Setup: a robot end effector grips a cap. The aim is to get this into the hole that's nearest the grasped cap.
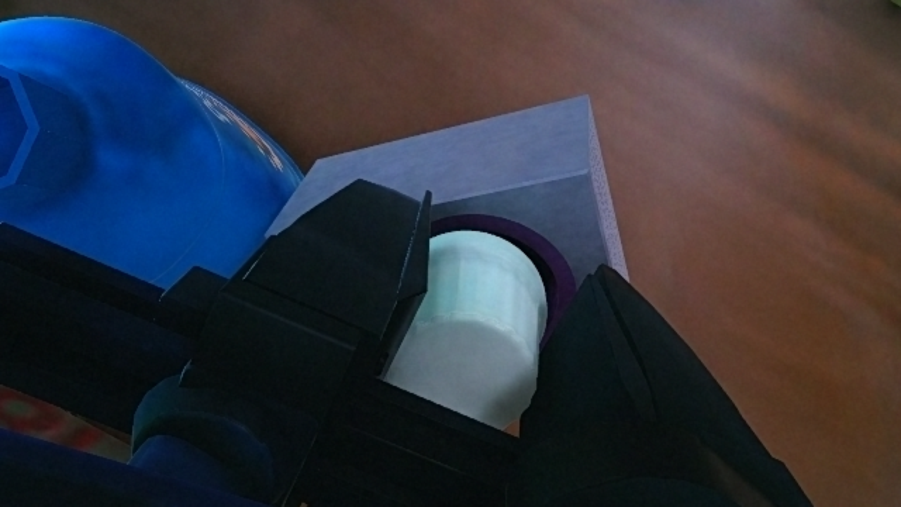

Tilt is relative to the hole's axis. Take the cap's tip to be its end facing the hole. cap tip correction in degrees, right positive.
4
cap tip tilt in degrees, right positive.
-4
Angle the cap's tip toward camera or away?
toward
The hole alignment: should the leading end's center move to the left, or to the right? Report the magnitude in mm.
2.0 mm right
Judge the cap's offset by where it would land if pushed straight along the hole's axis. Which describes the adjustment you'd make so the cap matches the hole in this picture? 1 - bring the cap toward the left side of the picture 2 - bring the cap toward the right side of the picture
2
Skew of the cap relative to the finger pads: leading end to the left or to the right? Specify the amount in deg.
0 degrees
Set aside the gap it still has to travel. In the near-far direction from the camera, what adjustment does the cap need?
Move it farther from the camera.
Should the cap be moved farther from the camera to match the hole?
Yes
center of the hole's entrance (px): (480, 293)
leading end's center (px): (468, 299)
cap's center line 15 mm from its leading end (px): (464, 346)
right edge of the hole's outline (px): (556, 310)
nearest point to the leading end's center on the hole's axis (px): (477, 313)
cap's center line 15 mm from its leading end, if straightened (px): (453, 363)
